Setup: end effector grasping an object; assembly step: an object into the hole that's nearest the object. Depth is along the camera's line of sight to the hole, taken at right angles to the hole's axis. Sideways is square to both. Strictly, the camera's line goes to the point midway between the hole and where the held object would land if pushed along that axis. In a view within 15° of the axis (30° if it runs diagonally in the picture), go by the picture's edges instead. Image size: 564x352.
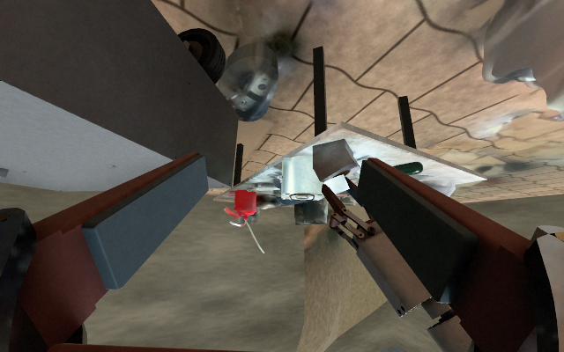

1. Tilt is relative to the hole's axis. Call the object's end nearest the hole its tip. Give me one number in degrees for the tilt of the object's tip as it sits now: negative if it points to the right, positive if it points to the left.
-7°
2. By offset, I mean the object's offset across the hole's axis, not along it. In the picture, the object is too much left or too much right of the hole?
Too much left
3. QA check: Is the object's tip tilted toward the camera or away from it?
The tip is tilted 9° toward the camera.
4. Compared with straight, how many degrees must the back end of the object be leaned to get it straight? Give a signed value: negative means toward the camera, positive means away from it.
-9°
